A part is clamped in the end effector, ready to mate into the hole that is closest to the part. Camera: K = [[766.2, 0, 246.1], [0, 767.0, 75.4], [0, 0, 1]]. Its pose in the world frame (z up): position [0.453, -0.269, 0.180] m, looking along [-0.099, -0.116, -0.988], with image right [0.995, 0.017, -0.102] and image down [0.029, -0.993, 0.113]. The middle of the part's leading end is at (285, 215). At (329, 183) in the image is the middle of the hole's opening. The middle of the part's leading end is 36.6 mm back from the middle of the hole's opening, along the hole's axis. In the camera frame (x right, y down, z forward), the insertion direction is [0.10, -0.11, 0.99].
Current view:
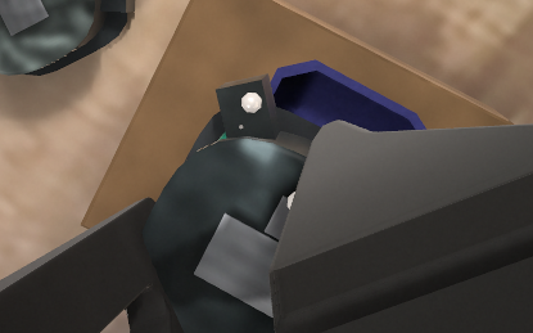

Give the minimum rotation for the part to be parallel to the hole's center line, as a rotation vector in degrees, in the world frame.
[0, 3, 0]

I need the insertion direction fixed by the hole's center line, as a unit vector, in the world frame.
[0.00, 0.00, -1.00]

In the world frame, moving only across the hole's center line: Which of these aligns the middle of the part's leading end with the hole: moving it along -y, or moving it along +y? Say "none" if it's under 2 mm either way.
-y

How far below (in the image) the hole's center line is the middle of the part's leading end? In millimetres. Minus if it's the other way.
-3.9

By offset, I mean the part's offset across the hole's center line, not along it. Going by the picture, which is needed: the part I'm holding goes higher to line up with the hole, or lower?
lower

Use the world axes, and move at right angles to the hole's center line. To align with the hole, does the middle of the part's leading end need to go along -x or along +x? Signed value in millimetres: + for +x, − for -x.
+7.2

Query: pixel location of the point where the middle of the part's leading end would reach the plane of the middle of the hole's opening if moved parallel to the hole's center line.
(294, 163)

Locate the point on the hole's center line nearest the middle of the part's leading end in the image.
(330, 241)

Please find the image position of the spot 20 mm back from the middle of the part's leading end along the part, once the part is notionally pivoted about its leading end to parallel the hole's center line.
(277, 260)
